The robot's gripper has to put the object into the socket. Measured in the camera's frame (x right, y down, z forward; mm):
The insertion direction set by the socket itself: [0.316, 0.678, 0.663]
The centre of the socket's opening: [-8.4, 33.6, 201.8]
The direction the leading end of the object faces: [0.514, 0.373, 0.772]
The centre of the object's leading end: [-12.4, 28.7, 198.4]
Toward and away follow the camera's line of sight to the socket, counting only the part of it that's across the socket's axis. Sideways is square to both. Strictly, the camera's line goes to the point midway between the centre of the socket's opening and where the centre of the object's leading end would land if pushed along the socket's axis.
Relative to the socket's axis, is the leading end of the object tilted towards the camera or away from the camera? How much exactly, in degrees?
away, 10 degrees
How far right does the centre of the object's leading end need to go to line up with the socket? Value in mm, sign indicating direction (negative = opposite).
1
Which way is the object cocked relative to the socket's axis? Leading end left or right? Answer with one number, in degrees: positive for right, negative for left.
20
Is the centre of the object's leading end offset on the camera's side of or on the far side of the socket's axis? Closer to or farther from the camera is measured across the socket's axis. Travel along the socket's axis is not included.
far side
